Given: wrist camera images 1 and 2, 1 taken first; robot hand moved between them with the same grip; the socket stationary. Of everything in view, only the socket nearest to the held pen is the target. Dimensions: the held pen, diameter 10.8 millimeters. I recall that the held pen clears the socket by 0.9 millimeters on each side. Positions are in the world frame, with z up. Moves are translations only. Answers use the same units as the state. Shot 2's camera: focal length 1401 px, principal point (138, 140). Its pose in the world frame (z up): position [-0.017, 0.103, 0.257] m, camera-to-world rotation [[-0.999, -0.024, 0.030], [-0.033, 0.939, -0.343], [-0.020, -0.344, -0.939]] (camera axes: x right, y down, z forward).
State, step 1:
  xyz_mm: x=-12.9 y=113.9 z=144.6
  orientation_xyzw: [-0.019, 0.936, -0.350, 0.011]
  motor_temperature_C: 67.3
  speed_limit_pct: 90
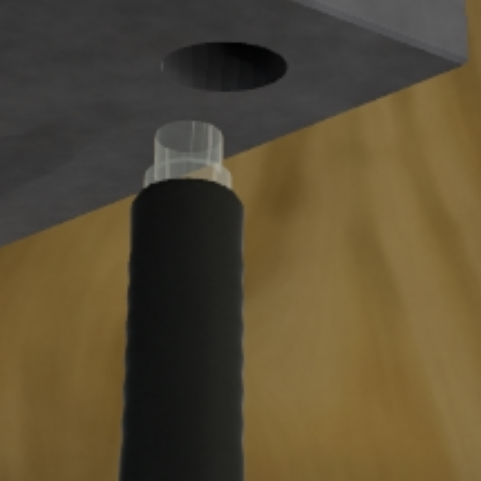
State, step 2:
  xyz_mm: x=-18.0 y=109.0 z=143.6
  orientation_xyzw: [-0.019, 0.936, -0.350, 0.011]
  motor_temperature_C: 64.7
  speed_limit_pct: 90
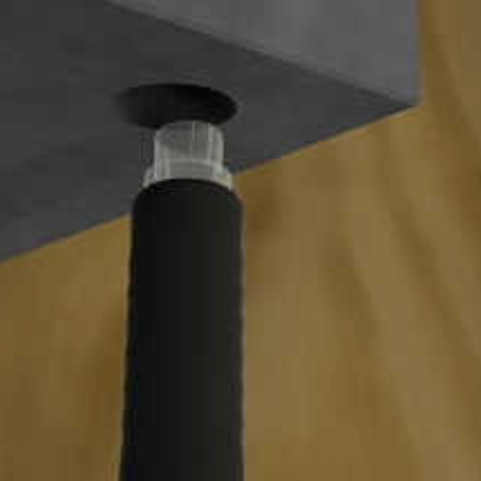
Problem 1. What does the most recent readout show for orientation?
[-0.019, 0.936, -0.350, 0.011]
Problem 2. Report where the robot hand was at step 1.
x=-12.9 y=113.9 z=144.6
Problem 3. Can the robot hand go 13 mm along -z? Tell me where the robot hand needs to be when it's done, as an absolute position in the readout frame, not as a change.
x=-18.0 y=109.0 z=130.6
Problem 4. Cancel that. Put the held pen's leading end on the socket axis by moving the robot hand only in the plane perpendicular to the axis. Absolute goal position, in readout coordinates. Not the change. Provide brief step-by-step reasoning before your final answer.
Now at x=-18.0 y=109.0 z=143.6
Move by x=1.7 y=0.0 z=0.3
x: -18.0 + 1.7 = -16.3
y: 109.0 + 0.0 = 109.0
z: 143.6 + 0.3 = 143.9
Answer: x=-16.3 y=109.0 z=143.9
